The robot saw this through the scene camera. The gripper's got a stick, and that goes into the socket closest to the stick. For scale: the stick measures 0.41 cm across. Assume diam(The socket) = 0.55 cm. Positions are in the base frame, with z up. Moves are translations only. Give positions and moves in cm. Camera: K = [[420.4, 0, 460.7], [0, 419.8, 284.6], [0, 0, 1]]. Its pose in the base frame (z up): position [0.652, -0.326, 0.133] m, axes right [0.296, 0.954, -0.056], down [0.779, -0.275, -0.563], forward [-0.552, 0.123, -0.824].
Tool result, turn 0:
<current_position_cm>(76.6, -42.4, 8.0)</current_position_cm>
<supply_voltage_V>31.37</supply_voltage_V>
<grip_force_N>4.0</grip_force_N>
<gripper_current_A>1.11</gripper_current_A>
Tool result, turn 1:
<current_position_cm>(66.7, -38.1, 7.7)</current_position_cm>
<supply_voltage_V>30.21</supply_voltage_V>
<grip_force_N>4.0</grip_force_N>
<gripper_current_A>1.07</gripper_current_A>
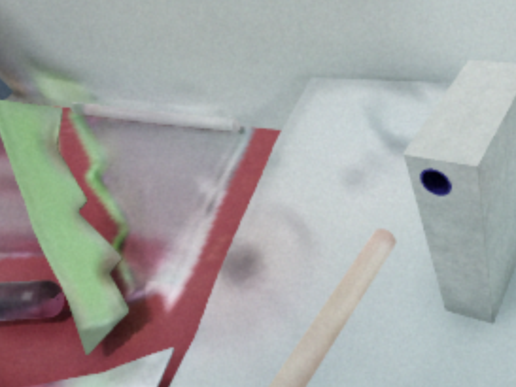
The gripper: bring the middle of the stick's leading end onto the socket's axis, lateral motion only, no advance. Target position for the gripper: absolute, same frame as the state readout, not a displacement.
(66.8, -37.9, 7.5)
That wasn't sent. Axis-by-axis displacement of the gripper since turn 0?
(-9.9, 4.3, -0.3)
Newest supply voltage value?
30.21 V
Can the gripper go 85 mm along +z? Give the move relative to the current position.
(0.0, 0.0, 8.5)
